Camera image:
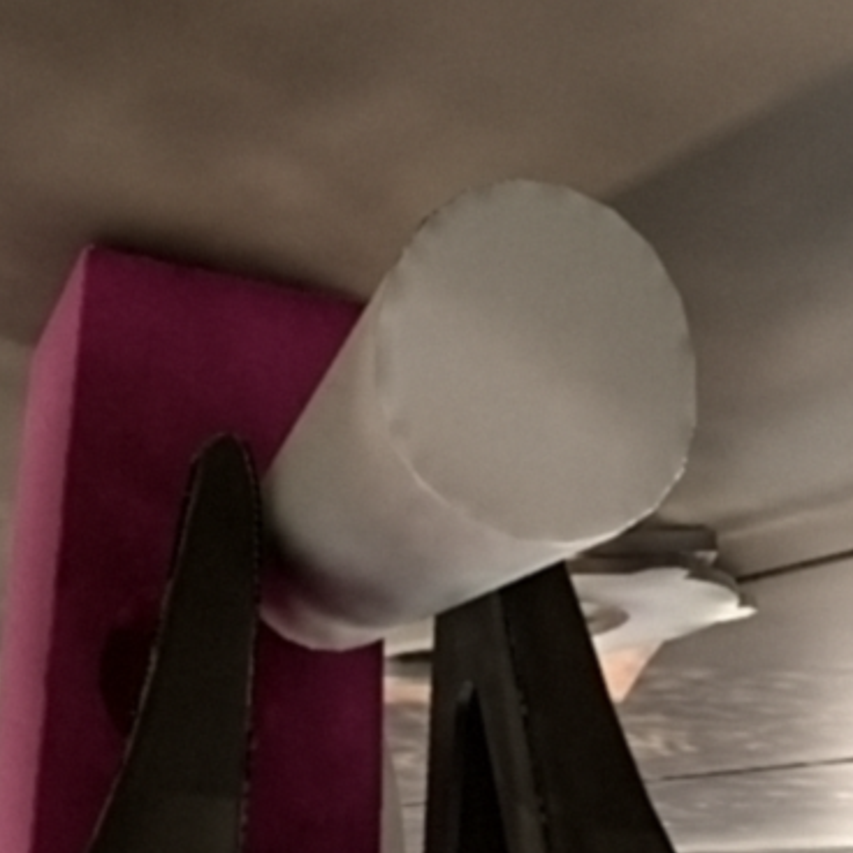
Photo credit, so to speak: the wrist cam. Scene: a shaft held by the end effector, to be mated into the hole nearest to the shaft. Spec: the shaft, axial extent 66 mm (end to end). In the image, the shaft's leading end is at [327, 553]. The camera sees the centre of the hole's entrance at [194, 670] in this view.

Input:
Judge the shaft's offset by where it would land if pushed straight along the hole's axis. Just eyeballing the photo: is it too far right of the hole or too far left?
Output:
It's too far right.
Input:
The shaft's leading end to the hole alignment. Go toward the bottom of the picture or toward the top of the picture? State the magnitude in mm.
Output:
9.3 mm down
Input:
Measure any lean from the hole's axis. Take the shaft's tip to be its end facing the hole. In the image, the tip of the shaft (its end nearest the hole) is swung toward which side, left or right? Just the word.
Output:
right
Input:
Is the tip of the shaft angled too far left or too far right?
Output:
Too far right
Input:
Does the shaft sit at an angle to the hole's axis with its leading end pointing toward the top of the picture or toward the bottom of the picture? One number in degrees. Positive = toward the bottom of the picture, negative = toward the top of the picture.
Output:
-6
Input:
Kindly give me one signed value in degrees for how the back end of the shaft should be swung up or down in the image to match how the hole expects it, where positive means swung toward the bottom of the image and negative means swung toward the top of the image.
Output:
-6°
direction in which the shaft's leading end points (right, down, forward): [-0.23, 0.20, 0.95]
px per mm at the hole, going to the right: 9.0
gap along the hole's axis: 17.7 mm
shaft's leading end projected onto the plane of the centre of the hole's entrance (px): [268, 593]
